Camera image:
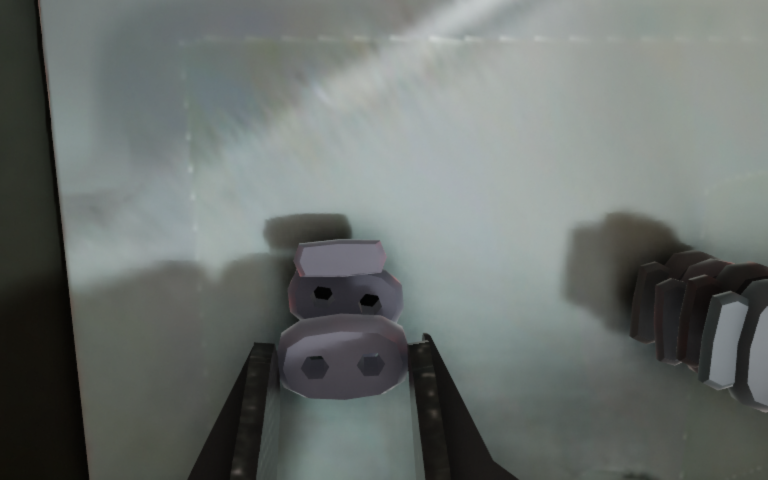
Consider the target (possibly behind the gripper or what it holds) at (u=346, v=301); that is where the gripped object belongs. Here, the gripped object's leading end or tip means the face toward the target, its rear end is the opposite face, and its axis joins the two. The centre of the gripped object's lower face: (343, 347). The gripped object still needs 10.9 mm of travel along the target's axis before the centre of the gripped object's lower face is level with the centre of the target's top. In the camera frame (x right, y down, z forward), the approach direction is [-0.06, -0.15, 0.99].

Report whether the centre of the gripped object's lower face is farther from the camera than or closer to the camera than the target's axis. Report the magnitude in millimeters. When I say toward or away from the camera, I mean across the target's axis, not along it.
Farther, 5.3 mm

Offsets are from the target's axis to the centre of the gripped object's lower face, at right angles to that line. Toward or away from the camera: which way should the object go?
Toward the camera

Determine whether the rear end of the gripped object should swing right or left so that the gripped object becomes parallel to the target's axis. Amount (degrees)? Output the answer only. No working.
Right, 1 degree

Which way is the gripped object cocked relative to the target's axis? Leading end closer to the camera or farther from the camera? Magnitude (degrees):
Closer, 7 degrees

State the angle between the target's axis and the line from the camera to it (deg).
14 degrees

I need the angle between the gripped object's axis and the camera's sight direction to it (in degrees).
25 degrees

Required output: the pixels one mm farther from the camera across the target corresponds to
5.2

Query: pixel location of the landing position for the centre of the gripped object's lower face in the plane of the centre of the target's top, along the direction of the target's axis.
(343, 329)

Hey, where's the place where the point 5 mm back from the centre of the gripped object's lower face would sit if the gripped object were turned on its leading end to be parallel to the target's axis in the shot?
(343, 356)

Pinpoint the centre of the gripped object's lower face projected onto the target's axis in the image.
(346, 317)
